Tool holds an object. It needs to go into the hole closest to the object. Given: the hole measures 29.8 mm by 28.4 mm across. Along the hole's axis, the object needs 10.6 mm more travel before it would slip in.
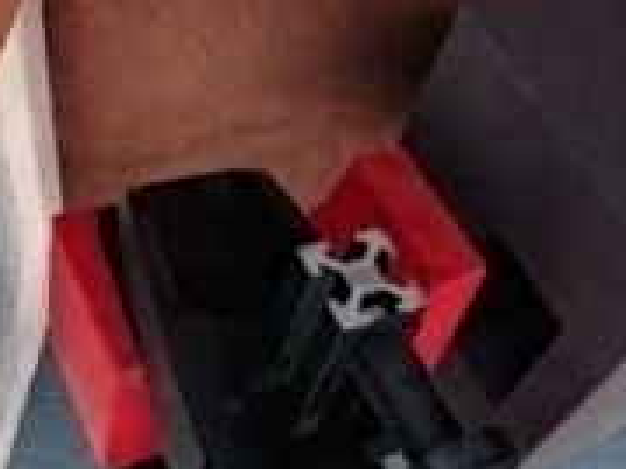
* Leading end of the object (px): [418, 261]
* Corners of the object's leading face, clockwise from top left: [402, 144], [491, 267], [432, 371], [358, 255]
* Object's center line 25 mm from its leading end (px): [287, 295]
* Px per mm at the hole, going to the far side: 3.2
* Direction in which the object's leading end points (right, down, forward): [0.84, -0.16, 0.52]
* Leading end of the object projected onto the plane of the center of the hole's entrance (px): [467, 244]
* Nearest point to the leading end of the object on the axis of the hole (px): [436, 324]
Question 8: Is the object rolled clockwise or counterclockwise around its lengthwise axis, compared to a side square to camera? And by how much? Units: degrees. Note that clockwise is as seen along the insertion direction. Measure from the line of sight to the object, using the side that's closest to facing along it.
Counterclockwise, 32°
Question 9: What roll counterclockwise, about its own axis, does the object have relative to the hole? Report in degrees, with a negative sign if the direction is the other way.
6
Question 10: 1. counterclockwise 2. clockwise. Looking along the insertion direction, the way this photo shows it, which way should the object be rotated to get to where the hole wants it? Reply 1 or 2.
2
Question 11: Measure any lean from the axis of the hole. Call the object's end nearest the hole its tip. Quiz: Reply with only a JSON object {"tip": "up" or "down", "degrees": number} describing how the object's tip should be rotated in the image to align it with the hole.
{"tip": "up", "degrees": 3}
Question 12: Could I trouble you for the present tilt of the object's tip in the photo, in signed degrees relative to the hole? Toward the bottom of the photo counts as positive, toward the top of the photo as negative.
+3°
